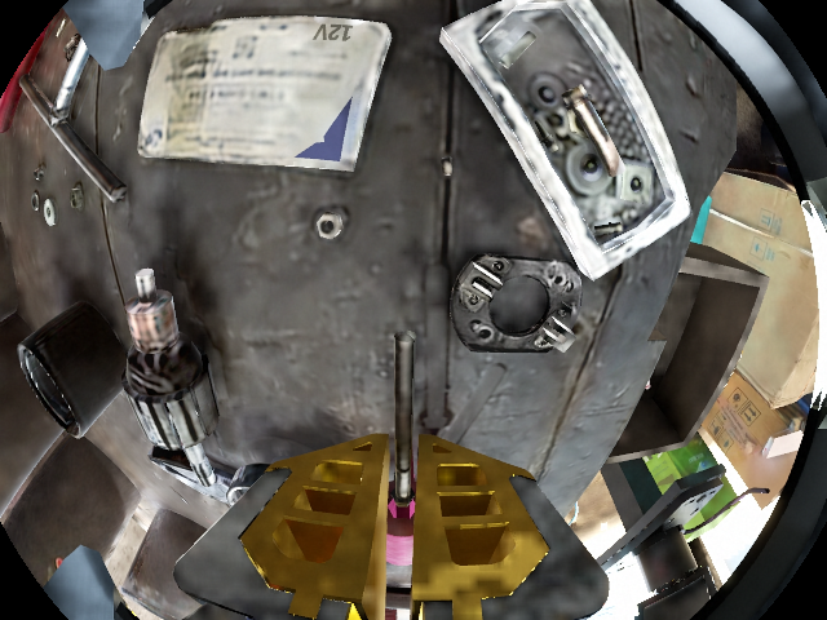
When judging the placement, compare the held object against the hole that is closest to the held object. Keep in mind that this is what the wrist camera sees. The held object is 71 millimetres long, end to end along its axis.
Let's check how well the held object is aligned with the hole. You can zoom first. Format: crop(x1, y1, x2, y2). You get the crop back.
crop(330, 440, 460, 570)
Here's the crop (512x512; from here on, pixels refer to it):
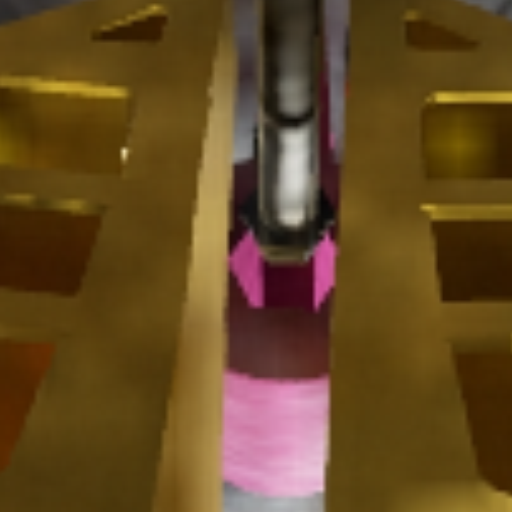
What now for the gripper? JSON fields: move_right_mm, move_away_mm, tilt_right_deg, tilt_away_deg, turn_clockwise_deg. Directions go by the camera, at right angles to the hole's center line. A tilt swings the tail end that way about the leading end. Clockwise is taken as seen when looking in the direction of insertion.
{"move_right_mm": -0.1, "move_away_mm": -0.3, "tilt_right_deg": 0, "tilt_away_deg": 0, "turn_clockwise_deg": 0}
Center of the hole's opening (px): [286, 262]
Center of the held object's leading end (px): [287, 234]
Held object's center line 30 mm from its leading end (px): [289, 41]
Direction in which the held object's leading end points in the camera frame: [-0.03, 0.89, 0.45]
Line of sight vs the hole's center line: 28 deg
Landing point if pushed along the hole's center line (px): [287, 260]
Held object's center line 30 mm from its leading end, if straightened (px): [290, 39]
